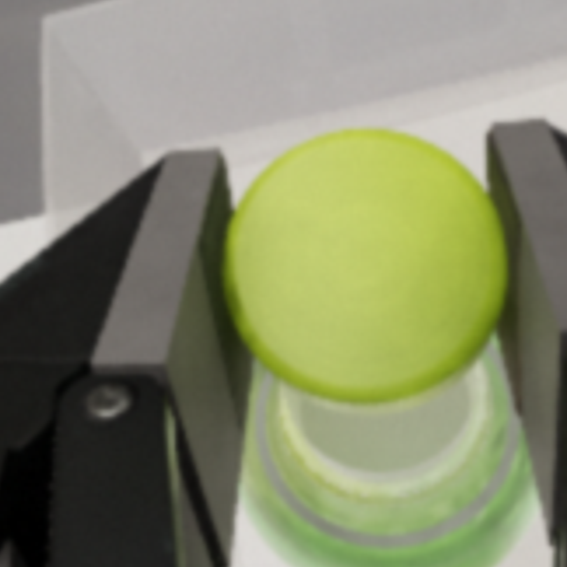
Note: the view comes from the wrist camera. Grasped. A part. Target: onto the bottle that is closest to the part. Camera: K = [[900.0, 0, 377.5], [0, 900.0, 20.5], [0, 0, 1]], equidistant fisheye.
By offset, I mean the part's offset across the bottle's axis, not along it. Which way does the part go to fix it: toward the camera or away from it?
Toward the camera, 6.0 mm.

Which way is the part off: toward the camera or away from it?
Away from the camera, 6.0 mm.
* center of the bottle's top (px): [380, 378]
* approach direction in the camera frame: [0.04, 0.59, 0.81]
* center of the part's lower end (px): [369, 283]
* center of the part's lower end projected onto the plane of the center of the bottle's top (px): [377, 335]
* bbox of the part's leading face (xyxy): [237, 159, 502, 414]
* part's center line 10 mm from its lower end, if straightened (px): [364, 250]

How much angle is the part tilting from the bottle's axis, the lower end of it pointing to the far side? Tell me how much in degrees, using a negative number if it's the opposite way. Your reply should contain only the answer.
8

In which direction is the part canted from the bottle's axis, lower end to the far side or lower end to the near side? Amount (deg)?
far side, 8 degrees
